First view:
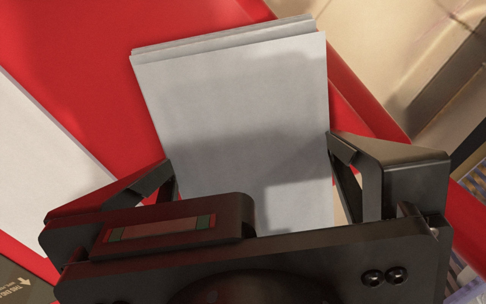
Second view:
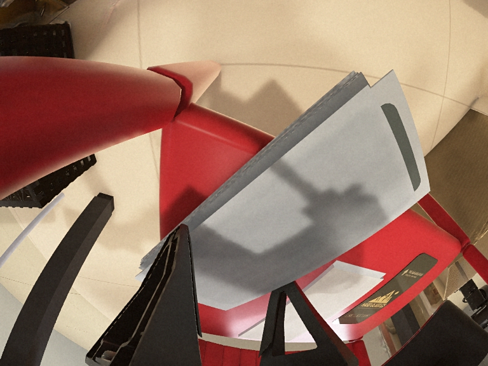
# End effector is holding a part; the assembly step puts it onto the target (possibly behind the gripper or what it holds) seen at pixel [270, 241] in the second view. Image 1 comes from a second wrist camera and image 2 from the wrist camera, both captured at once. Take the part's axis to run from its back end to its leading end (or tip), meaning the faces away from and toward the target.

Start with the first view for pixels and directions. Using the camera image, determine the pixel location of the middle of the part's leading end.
(257, 200)

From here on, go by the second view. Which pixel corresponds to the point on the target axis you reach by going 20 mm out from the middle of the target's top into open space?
(275, 269)

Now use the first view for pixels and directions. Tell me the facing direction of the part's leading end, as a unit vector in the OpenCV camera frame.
[-0.01, -0.57, 0.82]

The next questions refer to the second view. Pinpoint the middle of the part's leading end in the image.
(279, 246)

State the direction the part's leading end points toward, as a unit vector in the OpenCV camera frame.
[-0.07, -0.61, 0.79]

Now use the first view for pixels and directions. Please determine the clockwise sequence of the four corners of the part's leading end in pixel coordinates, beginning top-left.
(136, 67), (325, 35), (333, 284), (218, 296)

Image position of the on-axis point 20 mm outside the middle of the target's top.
(256, 207)

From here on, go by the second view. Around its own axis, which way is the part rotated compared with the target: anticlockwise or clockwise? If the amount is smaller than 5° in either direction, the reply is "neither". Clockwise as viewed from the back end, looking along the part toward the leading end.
neither

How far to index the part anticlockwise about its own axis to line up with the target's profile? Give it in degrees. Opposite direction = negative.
0

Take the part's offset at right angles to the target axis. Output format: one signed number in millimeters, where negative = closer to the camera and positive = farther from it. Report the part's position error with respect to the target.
-4.6

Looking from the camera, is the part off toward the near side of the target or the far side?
Near side

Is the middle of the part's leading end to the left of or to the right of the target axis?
Right

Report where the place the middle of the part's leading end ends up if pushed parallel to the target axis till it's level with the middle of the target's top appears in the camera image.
(276, 234)

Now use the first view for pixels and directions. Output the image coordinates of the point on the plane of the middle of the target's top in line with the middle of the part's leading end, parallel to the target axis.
(255, 190)

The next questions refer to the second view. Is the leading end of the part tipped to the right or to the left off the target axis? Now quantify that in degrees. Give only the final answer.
Left, 1°

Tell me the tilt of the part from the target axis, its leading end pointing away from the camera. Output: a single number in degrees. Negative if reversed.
-6

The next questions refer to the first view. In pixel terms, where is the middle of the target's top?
(251, 183)
